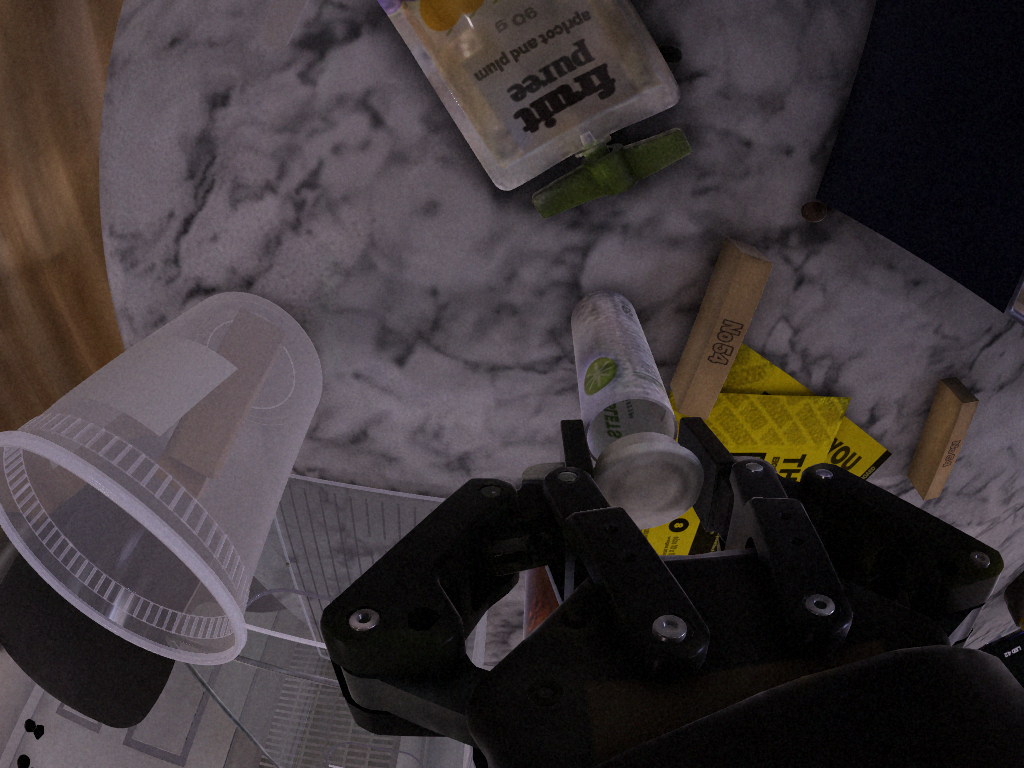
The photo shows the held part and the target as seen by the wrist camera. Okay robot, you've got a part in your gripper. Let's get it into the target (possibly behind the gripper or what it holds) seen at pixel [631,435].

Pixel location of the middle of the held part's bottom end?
(639, 466)
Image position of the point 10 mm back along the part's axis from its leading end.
(645, 491)
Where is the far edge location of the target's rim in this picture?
(638, 467)
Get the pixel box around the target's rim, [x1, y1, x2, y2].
[587, 398, 674, 468]
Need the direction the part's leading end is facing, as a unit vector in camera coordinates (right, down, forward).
[0.01, -0.59, 0.81]
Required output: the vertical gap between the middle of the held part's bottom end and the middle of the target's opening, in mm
11.0 mm
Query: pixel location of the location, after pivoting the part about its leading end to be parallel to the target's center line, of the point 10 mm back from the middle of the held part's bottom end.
(644, 489)
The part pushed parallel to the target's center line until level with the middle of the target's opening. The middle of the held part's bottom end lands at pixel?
(634, 443)
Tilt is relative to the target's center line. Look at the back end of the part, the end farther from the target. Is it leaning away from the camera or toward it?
Away
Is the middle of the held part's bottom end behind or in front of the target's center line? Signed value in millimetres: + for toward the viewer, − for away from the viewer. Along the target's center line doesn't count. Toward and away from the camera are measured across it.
-3.3
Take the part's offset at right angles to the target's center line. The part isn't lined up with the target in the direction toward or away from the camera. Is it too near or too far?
Too far
